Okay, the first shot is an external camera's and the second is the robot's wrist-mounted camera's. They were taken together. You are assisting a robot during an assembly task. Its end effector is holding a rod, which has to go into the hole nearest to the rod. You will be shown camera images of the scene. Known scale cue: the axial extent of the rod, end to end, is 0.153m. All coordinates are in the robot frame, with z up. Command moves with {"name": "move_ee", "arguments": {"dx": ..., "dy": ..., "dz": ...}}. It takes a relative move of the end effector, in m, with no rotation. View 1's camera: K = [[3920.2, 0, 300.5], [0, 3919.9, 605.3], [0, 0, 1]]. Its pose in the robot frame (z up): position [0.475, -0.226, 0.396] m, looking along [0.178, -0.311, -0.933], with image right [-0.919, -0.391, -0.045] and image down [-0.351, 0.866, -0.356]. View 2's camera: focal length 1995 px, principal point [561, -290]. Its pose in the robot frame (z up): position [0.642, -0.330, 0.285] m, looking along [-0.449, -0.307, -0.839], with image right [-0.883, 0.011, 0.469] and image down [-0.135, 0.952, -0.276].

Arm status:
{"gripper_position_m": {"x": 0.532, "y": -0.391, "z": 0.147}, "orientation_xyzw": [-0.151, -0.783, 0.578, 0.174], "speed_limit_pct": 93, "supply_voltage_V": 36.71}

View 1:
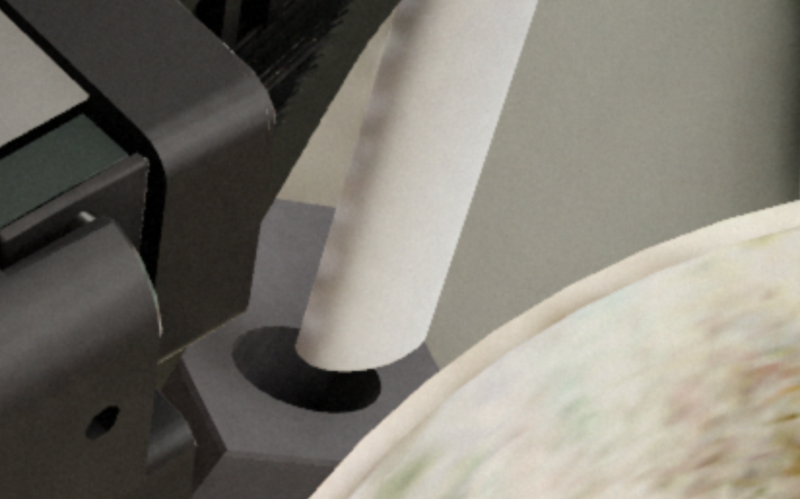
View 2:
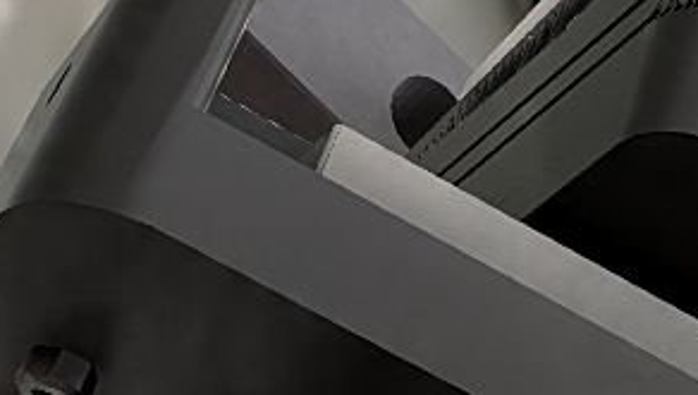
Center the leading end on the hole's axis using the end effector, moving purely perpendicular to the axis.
{"name": "move_ee", "arguments": {"dx": 0.002, "dy": -0.002, "dz": -0.001}}

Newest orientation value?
[-0.151, -0.783, 0.578, 0.174]
